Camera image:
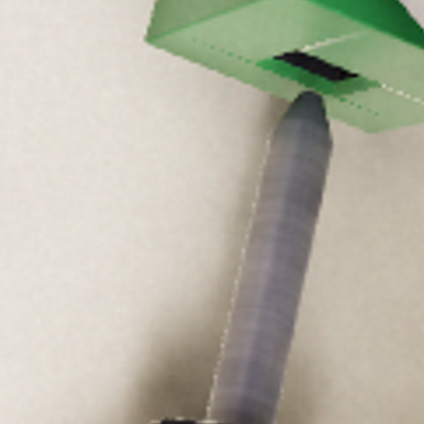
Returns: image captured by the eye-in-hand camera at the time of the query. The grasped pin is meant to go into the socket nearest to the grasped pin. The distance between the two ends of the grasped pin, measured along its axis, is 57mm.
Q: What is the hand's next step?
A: Swing the grasped pin's rear end 3.4° to the left and 9.7° further from the camera, pivoting on its leading end. Then guide it straight in.
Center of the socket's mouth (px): x=317, y=70
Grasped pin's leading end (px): x=311, y=94
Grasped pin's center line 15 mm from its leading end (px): x=273, y=271
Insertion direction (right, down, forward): [0.29, -0.93, 0.21]
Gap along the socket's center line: 2 mm
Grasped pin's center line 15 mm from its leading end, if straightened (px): x=258, y=277
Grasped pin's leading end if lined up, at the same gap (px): x=310, y=94
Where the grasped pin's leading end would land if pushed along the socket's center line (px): x=318, y=70
